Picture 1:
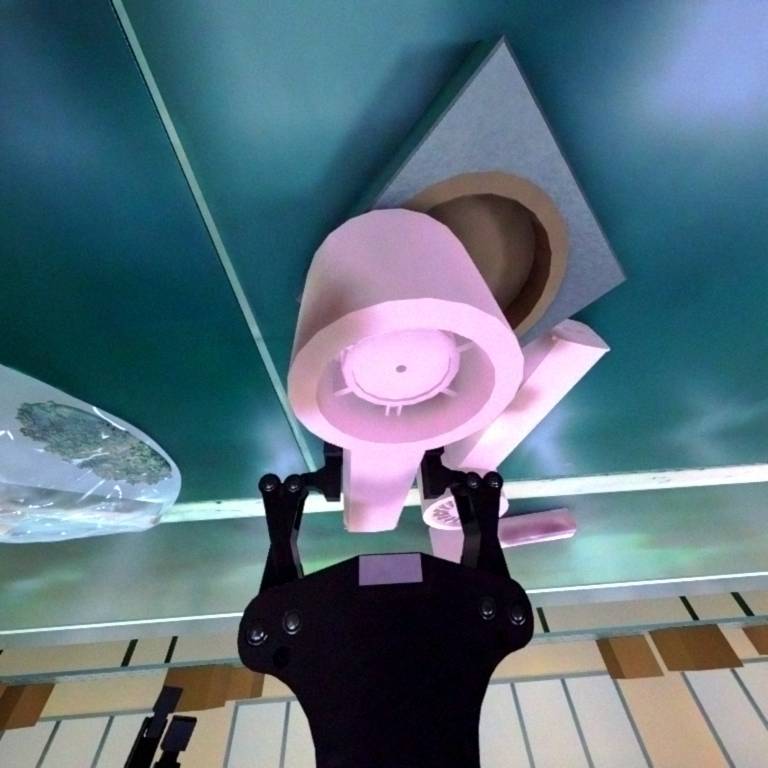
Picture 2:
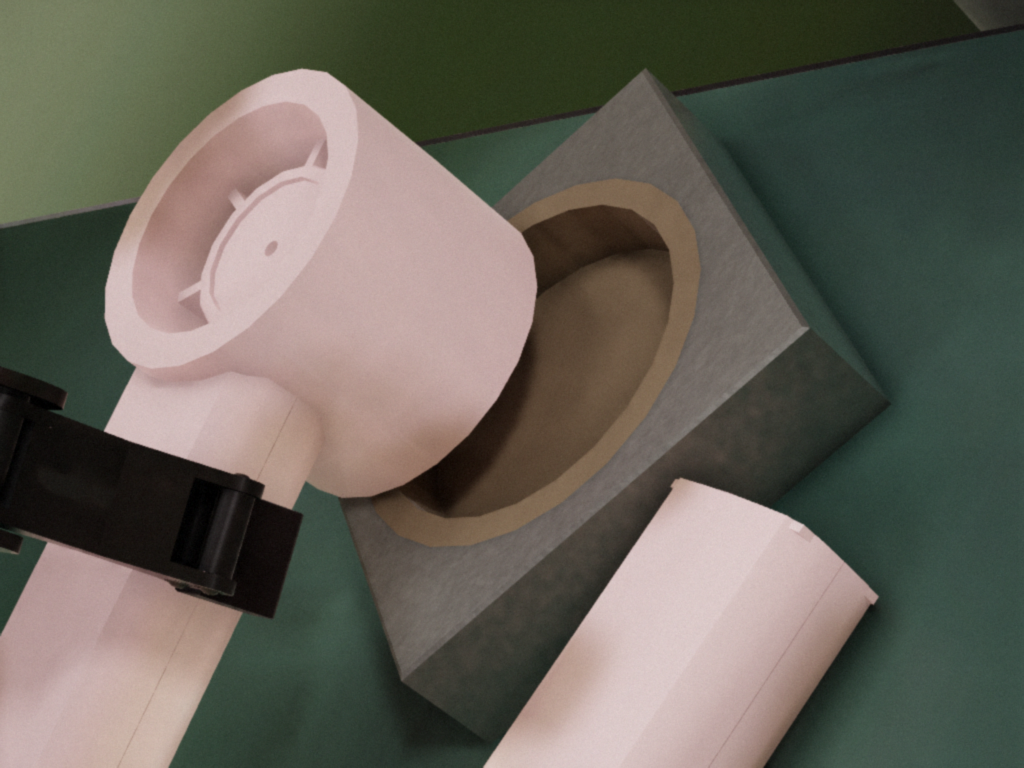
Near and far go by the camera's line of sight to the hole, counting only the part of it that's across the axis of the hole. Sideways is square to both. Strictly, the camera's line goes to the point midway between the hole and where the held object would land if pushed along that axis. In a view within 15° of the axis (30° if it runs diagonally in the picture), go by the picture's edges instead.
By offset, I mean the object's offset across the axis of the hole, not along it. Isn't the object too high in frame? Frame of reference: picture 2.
No
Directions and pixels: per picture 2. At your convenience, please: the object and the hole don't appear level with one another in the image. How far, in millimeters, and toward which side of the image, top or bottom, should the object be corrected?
Toward the top, 12.5 mm
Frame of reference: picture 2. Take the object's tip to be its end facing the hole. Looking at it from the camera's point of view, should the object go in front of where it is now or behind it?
front
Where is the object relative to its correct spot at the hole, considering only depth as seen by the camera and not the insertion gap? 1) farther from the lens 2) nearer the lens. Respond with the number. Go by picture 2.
1
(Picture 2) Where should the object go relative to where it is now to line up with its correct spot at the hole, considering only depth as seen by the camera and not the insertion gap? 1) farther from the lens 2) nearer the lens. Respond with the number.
2
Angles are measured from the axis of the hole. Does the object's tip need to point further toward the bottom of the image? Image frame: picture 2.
Yes
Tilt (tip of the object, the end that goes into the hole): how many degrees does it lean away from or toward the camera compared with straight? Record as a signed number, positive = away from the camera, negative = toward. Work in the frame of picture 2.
2°
